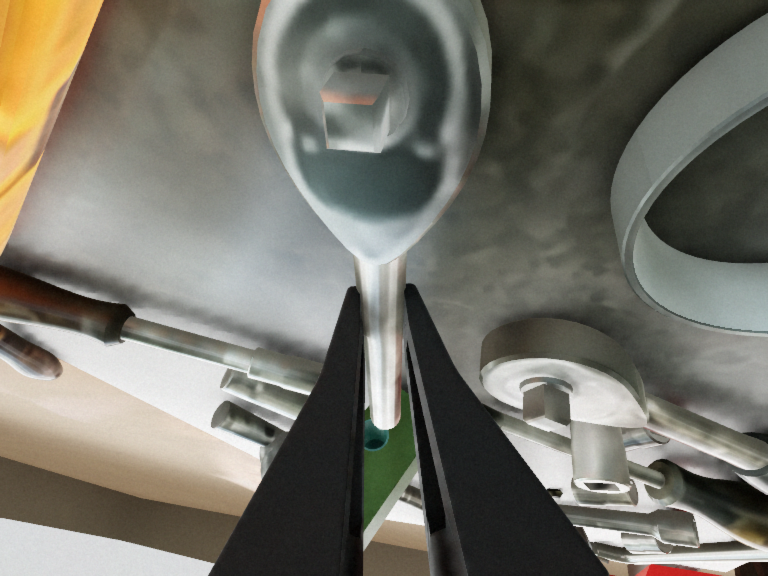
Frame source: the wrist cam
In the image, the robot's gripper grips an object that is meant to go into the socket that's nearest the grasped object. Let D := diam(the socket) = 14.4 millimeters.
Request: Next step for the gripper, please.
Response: Tilt the object's back end 6° towards the camera, pivoting on its leading end. Move the object 6.5 mm left and 5.2 mm away from the camera. Then guide it straight in.
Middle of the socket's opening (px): (373, 434)
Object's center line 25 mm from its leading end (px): (384, 387)
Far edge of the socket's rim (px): (371, 420)
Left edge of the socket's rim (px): (358, 436)
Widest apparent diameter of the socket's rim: 29 px
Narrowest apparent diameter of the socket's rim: 28 px
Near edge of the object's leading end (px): (387, 431)
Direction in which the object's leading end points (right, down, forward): [0.02, 0.67, 0.74]
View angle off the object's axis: 25°
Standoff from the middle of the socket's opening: 41.1 mm
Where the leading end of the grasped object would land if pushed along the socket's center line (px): (386, 443)
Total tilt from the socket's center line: 6°
